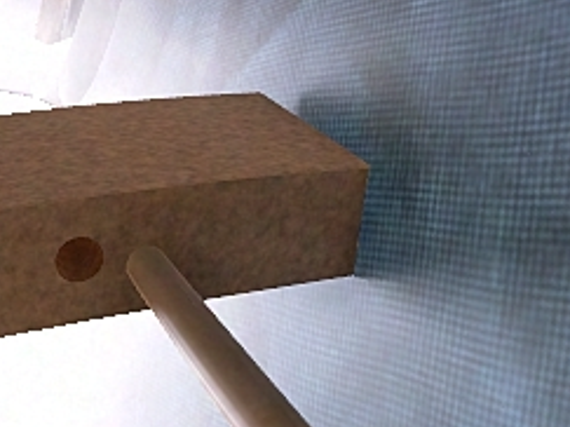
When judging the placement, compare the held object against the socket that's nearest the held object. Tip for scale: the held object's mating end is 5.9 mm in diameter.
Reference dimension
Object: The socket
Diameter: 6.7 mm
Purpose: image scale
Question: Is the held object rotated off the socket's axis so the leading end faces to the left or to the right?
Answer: left

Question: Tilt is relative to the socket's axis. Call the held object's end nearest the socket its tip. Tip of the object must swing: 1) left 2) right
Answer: 2

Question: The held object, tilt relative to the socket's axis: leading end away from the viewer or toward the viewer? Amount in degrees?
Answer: toward, 2°

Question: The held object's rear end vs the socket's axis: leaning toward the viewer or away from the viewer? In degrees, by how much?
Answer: away, 2°
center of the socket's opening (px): [79, 259]
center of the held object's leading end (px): [144, 262]
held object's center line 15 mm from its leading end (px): [188, 322]
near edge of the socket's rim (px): [68, 240]
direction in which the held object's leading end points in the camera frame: [-0.55, -0.55, 0.63]
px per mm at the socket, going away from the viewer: 6.6

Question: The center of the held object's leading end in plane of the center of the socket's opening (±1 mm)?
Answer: no
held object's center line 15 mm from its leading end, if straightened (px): [182, 321]
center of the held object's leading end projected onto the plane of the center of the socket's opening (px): [130, 240]
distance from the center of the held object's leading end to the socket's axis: 7.3 mm
